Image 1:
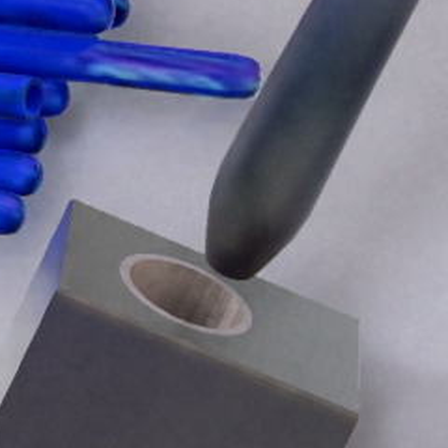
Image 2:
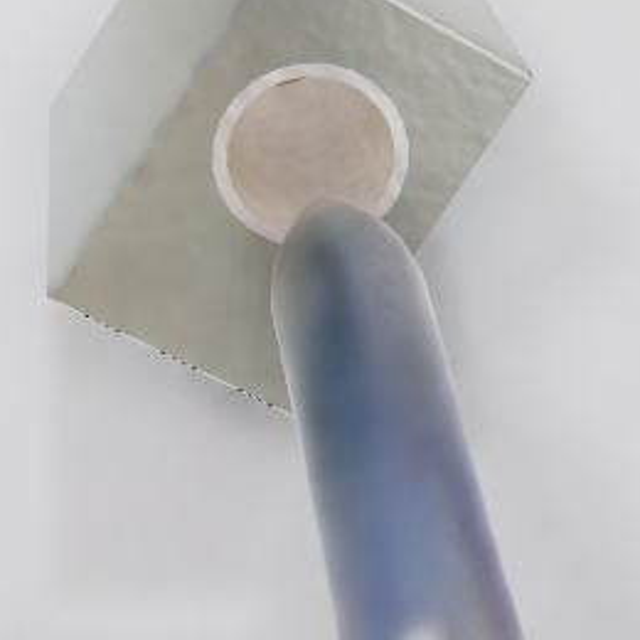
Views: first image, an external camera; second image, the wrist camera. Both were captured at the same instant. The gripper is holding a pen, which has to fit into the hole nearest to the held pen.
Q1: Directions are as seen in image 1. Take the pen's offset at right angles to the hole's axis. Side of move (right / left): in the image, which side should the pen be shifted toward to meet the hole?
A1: Left
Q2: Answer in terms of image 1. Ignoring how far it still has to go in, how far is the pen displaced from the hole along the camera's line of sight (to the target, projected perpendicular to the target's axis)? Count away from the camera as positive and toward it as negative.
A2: +4 mm
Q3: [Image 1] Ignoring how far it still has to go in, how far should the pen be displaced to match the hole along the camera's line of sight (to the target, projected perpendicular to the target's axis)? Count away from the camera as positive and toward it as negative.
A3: -4 mm
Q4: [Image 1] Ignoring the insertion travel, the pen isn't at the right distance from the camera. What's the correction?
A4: Bring it closer to the camera.
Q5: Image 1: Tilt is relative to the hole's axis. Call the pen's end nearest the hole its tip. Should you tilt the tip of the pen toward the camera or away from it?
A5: toward
